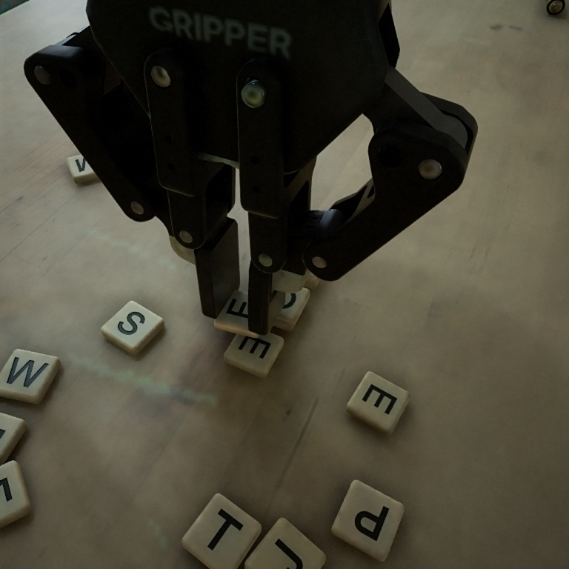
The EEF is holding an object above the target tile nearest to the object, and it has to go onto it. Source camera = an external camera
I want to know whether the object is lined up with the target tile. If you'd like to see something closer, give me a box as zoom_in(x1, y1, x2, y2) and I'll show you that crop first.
zoom_in(180, 240, 350, 410)
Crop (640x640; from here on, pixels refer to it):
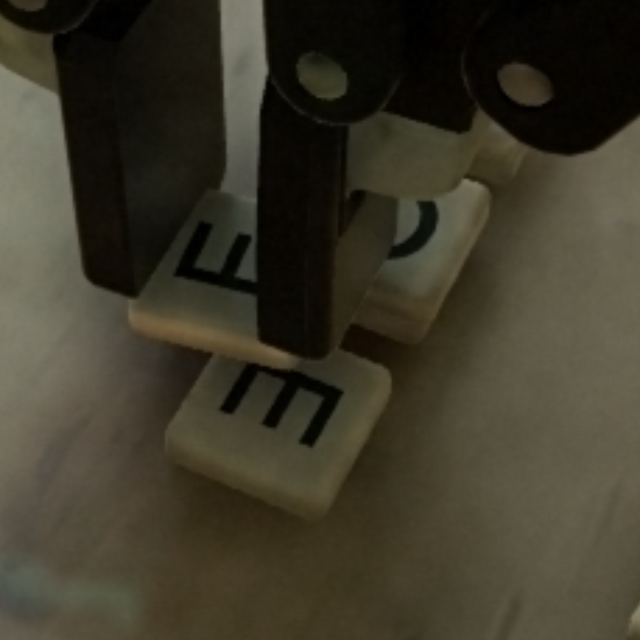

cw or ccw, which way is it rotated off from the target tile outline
ccw

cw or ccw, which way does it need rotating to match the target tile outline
cw

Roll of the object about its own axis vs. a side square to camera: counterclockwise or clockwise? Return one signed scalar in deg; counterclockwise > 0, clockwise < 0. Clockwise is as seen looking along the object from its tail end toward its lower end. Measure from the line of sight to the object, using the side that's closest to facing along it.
-22

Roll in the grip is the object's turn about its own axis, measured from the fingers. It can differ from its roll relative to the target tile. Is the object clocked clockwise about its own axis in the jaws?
No

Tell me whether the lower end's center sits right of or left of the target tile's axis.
Left

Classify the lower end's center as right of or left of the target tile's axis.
Left

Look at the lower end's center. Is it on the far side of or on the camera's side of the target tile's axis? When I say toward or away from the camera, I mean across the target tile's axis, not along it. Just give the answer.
Far side

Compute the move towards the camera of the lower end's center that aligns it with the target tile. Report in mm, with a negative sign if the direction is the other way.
11.9

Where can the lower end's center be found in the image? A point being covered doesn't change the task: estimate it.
(239, 286)

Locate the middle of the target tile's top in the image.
(279, 401)

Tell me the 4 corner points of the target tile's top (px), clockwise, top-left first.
(241, 304), (397, 367), (320, 506), (157, 436)

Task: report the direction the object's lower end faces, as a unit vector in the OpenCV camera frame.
[-0.02, 0.67, 0.74]

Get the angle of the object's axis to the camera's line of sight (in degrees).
39

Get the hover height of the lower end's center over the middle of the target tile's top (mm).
4.7

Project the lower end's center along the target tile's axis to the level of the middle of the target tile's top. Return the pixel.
(240, 311)

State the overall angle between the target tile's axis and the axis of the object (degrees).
3
